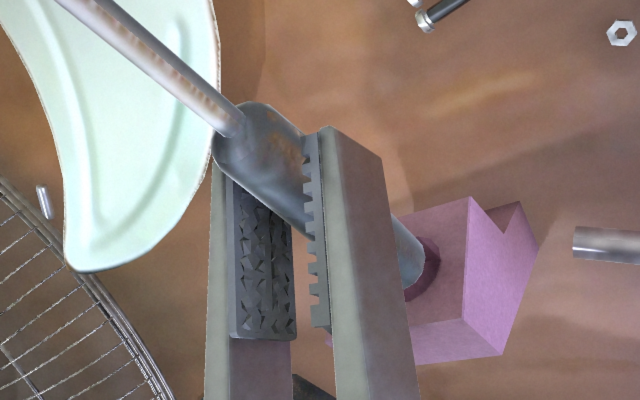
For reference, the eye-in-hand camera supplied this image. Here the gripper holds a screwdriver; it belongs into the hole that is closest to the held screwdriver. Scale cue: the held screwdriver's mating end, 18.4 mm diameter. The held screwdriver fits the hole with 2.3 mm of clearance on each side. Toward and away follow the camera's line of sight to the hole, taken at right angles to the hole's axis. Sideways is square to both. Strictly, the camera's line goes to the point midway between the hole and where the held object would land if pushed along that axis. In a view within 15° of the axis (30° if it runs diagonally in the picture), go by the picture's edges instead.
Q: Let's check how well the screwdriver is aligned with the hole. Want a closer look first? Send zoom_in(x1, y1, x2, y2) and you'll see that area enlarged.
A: zoom_in(330, 190, 480, 340)
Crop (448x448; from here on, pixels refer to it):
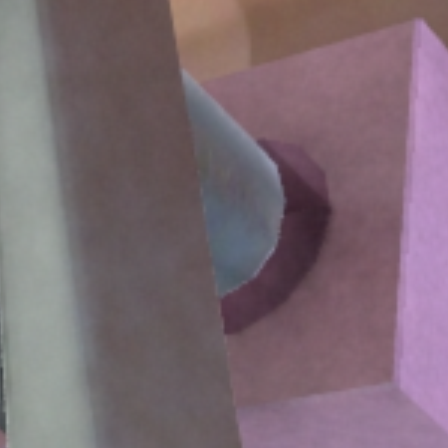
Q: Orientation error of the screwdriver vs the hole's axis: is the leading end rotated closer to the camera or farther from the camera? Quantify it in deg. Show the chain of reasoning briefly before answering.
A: If it were straight, the screwdriver would be seen about 47° from end-on
It's seen about 32° from end-on
Its rear end leans 47 - 32 = 15° closer to the camera, so its leading end points farther from the camera
Answer: 15 degrees farther
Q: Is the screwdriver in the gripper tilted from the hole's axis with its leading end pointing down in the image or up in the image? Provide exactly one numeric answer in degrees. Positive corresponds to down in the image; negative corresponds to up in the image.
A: -2
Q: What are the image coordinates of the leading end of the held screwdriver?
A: (211, 225)
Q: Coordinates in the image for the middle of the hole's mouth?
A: (229, 236)
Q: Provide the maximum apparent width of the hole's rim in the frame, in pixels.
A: 227
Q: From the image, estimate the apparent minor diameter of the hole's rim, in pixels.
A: 159
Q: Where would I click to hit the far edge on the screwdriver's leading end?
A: (160, 179)
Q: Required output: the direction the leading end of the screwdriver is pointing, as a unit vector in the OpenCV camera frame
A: [0.52, 0.42, 0.74]
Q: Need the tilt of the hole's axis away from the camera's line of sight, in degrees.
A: 47
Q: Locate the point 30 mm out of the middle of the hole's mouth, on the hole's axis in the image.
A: (48, 70)
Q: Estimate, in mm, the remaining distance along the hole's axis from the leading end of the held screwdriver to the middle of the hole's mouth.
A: 3.2 mm
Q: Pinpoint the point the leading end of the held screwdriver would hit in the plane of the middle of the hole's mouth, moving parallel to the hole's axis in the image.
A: (229, 242)
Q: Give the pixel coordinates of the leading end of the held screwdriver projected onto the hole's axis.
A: (211, 220)
